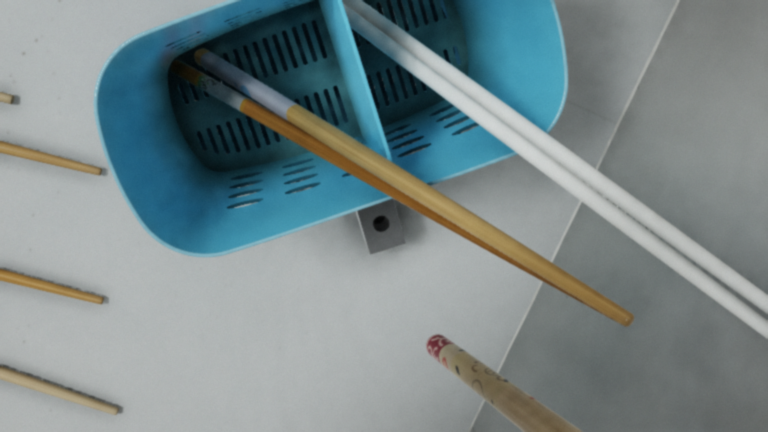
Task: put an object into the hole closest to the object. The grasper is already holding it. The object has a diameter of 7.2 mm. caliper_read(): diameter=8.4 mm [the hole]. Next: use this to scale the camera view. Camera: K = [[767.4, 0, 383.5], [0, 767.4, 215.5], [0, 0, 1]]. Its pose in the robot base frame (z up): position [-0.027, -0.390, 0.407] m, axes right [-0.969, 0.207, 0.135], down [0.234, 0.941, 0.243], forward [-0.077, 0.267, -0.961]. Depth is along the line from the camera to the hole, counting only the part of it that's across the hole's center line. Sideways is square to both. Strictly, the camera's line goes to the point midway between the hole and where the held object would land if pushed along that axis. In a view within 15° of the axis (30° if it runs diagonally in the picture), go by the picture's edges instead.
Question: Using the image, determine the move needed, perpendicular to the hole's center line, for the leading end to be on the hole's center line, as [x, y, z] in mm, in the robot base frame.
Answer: [-2.9, 2.0, 0.0]

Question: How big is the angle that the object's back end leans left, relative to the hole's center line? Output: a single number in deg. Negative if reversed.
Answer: -9

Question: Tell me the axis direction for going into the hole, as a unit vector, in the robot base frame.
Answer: [0.00, 0.00, -1.00]

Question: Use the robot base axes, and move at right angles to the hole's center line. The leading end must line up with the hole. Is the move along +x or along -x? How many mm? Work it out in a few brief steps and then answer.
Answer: Move right ≈ 2.3 mm, along [-0.97, -0.24, 0.00]
Move to the far side ≈ 2.6 mm, along [-0.24, 0.97, 0.00]
x: 2.3 × -0.97 + 2.6 × -0.24 = -2.9 mm
Answer: 2.9 mm -x

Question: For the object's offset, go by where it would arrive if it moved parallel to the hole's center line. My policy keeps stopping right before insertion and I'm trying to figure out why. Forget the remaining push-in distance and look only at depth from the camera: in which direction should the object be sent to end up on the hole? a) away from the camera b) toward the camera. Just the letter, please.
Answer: a

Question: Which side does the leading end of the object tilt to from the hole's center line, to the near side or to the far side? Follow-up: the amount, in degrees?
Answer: 8° to the far side

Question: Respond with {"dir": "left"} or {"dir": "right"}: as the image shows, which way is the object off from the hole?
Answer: {"dir": "left"}

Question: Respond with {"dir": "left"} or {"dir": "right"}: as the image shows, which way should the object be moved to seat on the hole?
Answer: {"dir": "right"}

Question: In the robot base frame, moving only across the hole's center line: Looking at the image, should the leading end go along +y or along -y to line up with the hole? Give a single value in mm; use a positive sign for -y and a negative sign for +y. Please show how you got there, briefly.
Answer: Move right ≈ 2.3 mm, along [-0.97, -0.24, 0.00]
Move to the far side ≈ 2.6 mm, along [-0.24, 0.97, 0.00]
y: 2.3 × -0.24 + 2.6 × 0.97 = 2.0 mm
Answer: -2.0
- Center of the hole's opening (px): (381, 223)
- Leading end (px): (436, 345)
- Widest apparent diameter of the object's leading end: 23 px
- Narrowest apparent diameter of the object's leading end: 22 px
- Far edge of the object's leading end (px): (441, 354)
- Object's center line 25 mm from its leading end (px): (460, 363)
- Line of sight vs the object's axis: 20°
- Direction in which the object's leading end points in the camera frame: [-0.21, -0.05, 0.98]
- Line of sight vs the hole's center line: 17°
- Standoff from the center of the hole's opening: 156.2 mm
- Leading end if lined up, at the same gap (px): (446, 348)
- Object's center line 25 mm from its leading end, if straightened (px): (453, 380)
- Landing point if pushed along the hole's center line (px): (375, 221)
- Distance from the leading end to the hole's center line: 3.5 mm
